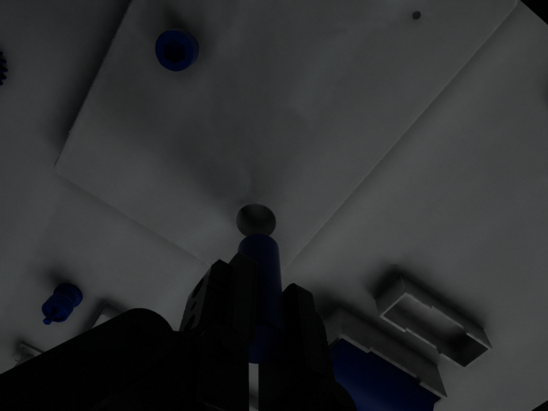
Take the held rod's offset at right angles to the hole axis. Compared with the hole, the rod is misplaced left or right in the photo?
Right

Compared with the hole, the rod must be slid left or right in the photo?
Left

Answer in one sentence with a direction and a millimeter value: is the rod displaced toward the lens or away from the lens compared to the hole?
It is displaced 3.1 mm away from the lens.

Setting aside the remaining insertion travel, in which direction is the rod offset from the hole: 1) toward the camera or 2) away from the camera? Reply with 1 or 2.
2

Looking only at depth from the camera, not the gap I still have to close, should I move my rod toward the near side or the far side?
Toward the near side.

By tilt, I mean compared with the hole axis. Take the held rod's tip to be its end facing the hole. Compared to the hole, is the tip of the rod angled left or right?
Left.

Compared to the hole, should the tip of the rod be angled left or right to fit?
Right.
